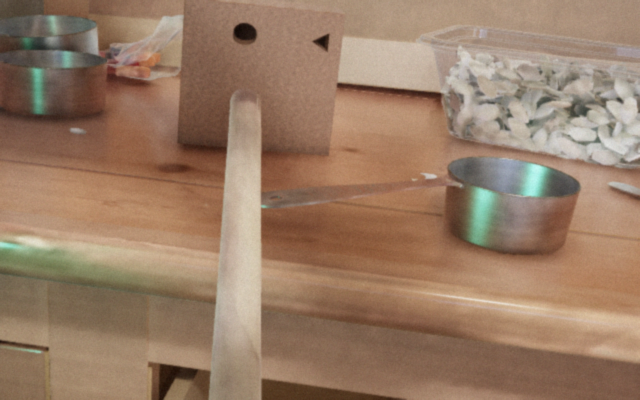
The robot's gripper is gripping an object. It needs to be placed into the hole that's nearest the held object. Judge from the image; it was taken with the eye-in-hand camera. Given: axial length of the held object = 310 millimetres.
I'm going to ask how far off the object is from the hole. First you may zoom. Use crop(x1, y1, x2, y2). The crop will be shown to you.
crop(150, 0, 320, 170)
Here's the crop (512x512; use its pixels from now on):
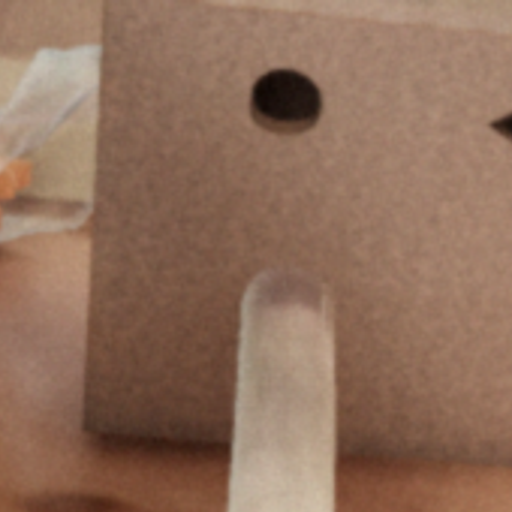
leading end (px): (287, 295)
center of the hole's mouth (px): (285, 104)
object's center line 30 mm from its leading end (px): (284, 418)
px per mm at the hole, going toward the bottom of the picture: 5.3
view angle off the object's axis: 29 degrees
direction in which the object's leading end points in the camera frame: [-0.06, -0.59, 0.81]
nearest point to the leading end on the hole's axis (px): (264, 260)
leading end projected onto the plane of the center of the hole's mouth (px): (300, 128)
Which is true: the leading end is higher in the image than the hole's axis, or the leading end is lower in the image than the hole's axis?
lower
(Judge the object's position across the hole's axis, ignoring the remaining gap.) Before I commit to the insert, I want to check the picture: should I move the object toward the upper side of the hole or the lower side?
Move it toward the upper side in the picture.
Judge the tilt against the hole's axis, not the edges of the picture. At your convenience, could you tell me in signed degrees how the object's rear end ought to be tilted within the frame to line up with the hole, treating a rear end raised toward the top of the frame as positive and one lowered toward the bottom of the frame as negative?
+17°
